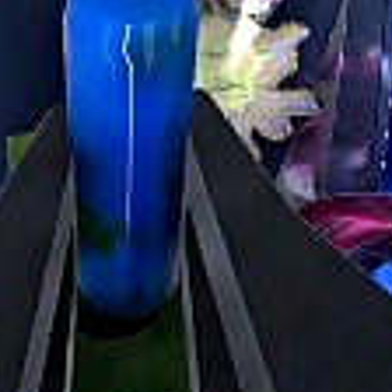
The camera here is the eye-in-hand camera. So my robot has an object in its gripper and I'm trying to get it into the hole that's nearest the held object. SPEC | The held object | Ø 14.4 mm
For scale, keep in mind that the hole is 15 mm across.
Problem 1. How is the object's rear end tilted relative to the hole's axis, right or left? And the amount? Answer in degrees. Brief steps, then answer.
Leading end at [127, 279]
50 mm back along its center line: [129, 28]
If it were straight, that would be at [124, 9]
The difference has a component of 4.6 px right
At about 9.27 px/mm, that's 4.6 / 9.27 = 0.5 mm
Its rear end leans asin(0.5 / 50) = 1° that way, so its leading end points left
Final answer: 1° right
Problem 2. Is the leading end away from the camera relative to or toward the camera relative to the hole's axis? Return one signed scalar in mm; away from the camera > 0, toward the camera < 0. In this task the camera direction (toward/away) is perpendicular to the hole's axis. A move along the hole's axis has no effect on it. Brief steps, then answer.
Leading end at [127, 279], hole at [109, 297]
Gap along the axis ≈ 1.7 mm
Pushed straight in, it lands at [127, 286]
Its miss has a component of 10.5 px away from the camera
Scale that way ≈ 5.43 px/mm
Offset = 10.5 / 5.43 = 1.9 mm
Final answer: 1.9
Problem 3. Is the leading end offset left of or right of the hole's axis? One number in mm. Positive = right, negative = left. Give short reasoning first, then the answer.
Leading end at [127, 279], hole at [109, 297]
Gap along the axis ≈ 1.7 mm
Pushed straight in, it lands at [127, 286]
Its miss has a component of 18.1 px right
Scale that way ≈ 6.94 px/mm
Offset = 18.1 / 6.94 = 2.6 mm
Final answer: 2.6
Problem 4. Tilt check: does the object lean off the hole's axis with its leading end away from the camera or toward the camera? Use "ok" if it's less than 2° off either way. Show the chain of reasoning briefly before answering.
Leading end at [127, 279]
50 mm back along its center line: [129, 28]
If it were straight, that would be at [124, 9]
The difference has a component of 18.9 px toward the camera
At about 5.63 px/mm, that's 18.9 / 5.63 = 3.4 mm
Its rear end leans asin(3.4 / 50) = 4° that way, so its leading end points away from the camera
Final answer: away
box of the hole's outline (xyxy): [57, 257, 161, 339]
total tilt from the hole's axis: 4°
